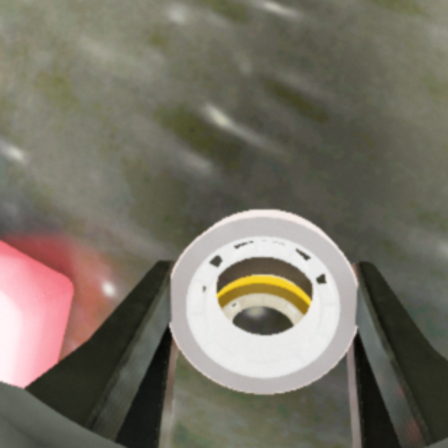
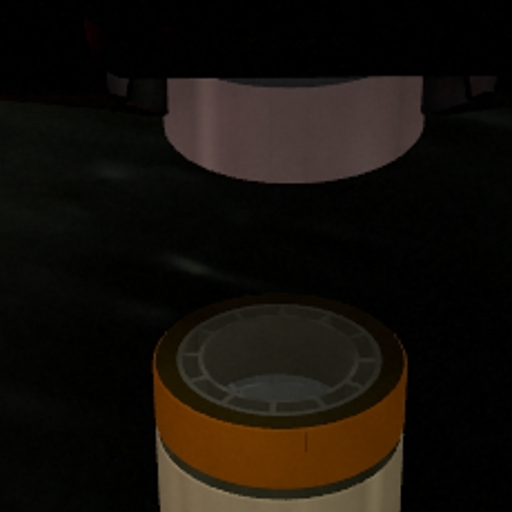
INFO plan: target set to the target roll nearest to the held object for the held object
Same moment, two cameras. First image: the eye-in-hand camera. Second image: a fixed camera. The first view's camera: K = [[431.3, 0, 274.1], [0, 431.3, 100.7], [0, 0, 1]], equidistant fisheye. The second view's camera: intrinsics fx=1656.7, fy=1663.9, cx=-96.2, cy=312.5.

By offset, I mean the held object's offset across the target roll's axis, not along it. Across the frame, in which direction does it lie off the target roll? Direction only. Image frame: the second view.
right
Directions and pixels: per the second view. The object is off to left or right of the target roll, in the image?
Right
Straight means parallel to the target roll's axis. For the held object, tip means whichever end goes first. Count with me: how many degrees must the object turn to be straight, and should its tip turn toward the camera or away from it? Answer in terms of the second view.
2 degrees, toward the camera.
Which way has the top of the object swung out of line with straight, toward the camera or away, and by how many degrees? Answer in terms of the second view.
Toward the camera, 2°
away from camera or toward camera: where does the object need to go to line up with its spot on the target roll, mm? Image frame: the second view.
toward camera, 25.6 mm
